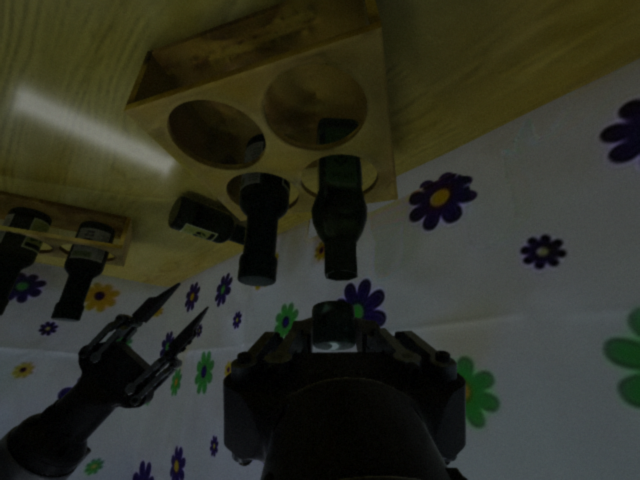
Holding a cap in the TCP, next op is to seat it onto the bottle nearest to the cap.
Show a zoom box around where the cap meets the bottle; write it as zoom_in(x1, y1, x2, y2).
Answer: zoom_in(260, 250, 390, 380)
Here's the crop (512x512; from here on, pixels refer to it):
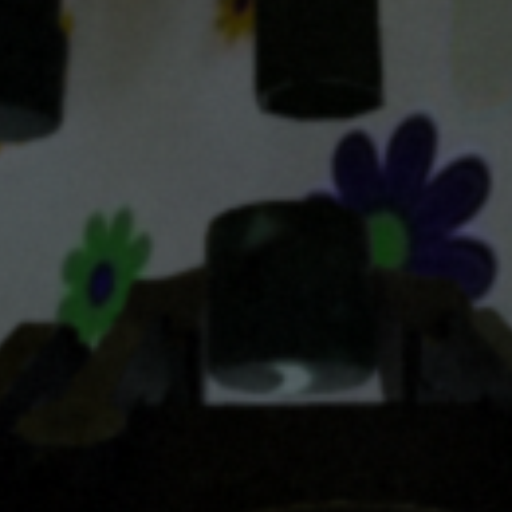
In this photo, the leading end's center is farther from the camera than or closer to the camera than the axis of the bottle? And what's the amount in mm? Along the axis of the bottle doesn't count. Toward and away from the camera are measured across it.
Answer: Hard to tell from this view: somewhere between 1.0 mm farther and 11.0 mm farther. A closer look or another angle would help.
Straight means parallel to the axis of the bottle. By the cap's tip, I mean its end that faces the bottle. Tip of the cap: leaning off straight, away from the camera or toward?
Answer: Away
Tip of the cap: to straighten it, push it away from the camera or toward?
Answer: Toward
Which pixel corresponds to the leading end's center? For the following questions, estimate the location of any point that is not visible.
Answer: [288, 223]
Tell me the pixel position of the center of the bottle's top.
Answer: [320, 101]
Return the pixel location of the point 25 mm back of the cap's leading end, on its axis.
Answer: [291, 358]
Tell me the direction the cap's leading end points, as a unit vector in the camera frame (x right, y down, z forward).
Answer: [0.00, -0.85, 0.53]
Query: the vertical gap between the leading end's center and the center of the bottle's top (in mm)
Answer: 22.3 mm
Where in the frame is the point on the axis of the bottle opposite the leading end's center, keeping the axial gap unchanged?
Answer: [324, 216]
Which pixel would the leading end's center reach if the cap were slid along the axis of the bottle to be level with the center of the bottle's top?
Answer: [286, 112]
